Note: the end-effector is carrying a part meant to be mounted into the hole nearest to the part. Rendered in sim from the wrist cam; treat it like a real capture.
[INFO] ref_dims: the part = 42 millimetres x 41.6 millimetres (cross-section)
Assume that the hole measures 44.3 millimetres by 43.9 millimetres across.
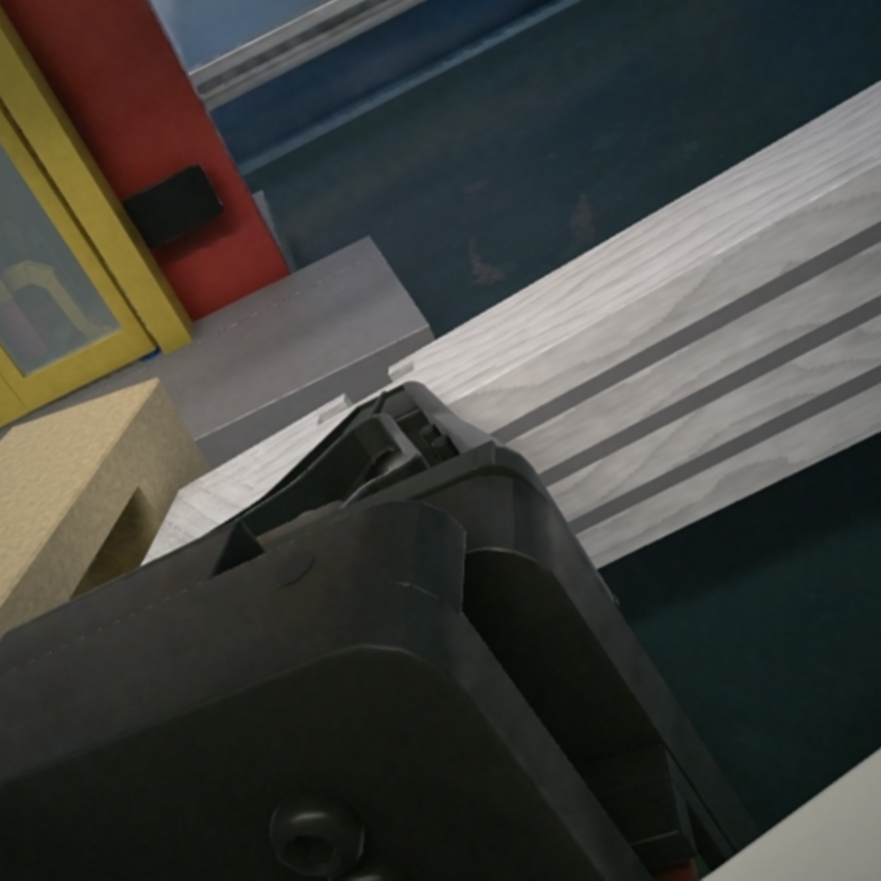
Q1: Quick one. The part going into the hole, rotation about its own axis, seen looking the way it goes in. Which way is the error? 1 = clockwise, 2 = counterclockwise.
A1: 1

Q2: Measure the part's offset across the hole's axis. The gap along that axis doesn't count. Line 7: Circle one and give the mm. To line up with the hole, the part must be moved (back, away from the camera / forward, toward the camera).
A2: Forward, toward the camera, 9.9 mm

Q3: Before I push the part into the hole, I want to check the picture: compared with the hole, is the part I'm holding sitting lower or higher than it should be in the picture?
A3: higher

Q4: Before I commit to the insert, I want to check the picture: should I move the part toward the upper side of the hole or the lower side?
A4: Move it toward the lower side in the picture.

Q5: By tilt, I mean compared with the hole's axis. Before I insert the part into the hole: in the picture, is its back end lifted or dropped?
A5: Lifted

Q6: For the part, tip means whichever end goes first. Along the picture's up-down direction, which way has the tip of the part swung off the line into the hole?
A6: Downward

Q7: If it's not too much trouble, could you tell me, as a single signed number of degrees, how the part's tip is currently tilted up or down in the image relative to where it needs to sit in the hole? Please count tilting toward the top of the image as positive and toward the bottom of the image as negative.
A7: -12°
